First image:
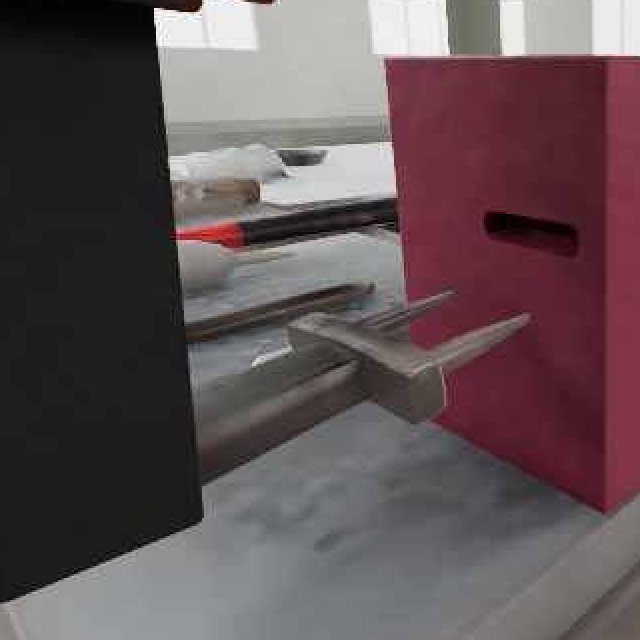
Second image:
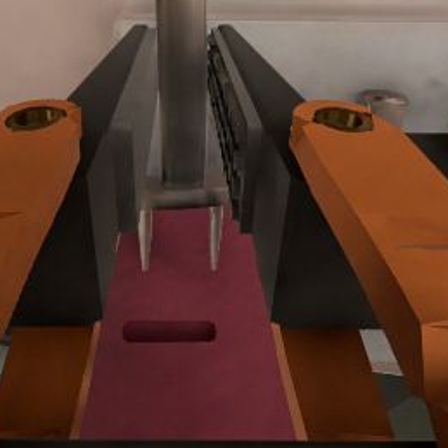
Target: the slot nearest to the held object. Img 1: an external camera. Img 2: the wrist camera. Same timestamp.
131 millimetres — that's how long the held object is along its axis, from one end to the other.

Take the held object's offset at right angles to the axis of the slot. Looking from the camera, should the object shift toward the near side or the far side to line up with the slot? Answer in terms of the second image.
Near side
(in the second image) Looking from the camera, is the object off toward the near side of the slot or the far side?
Far side
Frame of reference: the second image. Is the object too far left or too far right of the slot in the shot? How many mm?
Right, 3.4 mm
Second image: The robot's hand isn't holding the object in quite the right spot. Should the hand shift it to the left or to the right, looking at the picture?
It should shift it to the left.
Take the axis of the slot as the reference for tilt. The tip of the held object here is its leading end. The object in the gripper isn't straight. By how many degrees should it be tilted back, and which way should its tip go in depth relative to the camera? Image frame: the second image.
7°, tip away from the camera
